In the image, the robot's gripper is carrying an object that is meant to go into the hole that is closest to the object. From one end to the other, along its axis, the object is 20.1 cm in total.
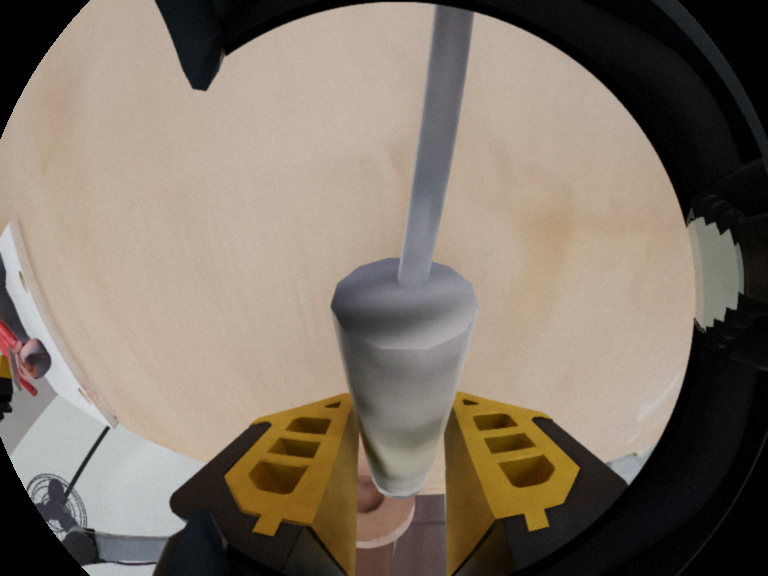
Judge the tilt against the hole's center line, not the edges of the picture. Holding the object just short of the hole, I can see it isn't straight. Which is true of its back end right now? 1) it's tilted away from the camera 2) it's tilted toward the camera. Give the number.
2
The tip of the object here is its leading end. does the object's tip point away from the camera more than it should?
yes
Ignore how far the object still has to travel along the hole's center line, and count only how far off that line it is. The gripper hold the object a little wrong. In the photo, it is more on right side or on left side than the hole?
Right side
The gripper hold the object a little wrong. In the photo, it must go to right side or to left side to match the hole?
Left side
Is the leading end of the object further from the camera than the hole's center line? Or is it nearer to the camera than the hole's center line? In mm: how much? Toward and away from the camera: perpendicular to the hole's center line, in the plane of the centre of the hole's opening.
Nearer, 9 mm
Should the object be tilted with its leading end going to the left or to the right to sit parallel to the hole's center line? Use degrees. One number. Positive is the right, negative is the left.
1
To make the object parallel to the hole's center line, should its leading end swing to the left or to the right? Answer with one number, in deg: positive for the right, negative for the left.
1
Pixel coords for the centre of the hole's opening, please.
(362, 493)
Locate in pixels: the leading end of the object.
(399, 475)
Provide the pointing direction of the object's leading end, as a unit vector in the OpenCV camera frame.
[0.02, 0.80, 0.60]
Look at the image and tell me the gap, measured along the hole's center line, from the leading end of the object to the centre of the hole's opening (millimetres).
37 mm
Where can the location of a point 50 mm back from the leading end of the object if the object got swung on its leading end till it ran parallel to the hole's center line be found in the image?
(396, 418)
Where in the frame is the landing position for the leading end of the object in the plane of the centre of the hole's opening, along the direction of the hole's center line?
(401, 499)
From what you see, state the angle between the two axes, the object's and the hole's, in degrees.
10 degrees
